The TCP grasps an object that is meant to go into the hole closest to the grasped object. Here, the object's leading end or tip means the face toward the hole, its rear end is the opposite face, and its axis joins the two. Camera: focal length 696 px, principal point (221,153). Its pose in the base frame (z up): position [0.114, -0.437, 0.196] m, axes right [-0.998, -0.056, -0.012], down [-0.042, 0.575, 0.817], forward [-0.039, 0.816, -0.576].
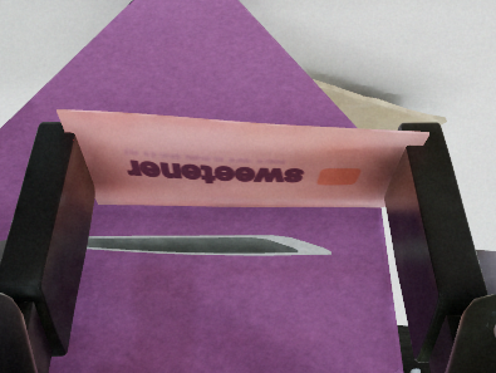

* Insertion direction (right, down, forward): [0.03, 0.58, 0.82]

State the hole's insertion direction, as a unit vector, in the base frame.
[-0.09, 1.00, 0.00]
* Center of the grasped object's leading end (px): (239,207)
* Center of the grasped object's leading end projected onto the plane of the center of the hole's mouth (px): (240,262)
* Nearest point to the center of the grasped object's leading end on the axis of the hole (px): (156,189)
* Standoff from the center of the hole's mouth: 26.0 mm

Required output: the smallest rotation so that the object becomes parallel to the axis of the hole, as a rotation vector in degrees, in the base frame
[5, 0, 1]

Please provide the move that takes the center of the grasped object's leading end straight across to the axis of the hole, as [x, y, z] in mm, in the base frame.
[17.9, 1.6, -4.5]
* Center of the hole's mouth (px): (168,245)
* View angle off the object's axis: 26.0°

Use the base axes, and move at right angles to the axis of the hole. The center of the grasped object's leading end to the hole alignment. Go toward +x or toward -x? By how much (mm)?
+x, 17.9 mm

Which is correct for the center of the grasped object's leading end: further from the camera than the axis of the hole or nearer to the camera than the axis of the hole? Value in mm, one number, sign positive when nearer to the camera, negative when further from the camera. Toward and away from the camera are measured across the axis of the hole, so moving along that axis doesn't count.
6.8

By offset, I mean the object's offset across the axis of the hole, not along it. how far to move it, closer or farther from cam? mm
farther, 6.8 mm

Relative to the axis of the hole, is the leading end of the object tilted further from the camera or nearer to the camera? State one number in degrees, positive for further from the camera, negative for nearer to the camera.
4.9

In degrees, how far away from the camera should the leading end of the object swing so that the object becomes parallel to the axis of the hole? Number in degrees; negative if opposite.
-4.9
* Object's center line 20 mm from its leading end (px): (240,160)
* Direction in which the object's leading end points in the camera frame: [0.02, 0.51, 0.86]
